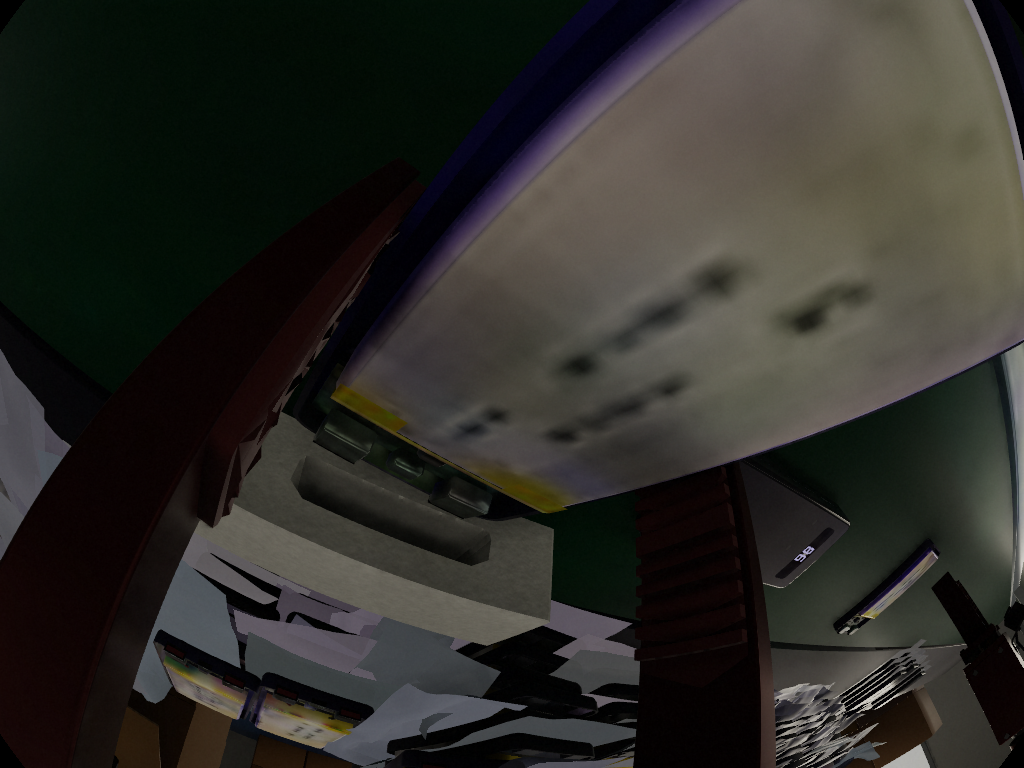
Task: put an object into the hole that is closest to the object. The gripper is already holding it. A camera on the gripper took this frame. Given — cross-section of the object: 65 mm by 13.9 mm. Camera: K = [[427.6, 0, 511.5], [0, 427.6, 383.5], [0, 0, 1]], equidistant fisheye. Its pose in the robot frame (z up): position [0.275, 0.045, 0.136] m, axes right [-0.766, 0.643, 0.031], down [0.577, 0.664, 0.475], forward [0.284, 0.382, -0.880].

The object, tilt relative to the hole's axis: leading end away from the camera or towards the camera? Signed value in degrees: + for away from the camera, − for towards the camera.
13
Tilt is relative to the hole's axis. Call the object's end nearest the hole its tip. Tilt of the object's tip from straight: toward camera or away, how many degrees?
Away, 13°
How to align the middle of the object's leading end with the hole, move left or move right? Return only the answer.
Right
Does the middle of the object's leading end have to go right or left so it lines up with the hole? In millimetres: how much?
Right, 6.9 mm
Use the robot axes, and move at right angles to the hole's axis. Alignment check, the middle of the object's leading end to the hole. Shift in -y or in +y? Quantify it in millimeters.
+y, 6.1 mm
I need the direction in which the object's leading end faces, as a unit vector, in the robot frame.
[0.87, 0.13, -0.48]
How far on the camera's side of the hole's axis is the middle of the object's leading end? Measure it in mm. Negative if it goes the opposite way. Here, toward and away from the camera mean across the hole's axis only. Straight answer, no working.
-3.1
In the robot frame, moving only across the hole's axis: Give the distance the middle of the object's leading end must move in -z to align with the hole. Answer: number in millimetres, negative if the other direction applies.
-4.5
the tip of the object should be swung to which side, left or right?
right
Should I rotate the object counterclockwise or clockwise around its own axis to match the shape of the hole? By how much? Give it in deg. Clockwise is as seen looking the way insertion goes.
0 degrees
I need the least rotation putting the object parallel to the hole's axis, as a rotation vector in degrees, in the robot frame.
[7, -14, 9]
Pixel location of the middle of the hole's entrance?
(394, 515)
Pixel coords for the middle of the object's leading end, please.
(398, 465)
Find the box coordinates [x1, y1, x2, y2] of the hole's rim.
[291, 458, 490, 565]
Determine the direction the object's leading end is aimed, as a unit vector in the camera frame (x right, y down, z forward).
[-0.60, 0.36, 0.72]
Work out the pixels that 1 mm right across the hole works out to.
3.3
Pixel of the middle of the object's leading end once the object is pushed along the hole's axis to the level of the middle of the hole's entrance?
(380, 495)
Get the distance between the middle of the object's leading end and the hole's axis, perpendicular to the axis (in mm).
7.6 mm
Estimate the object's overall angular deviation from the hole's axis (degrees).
18 degrees
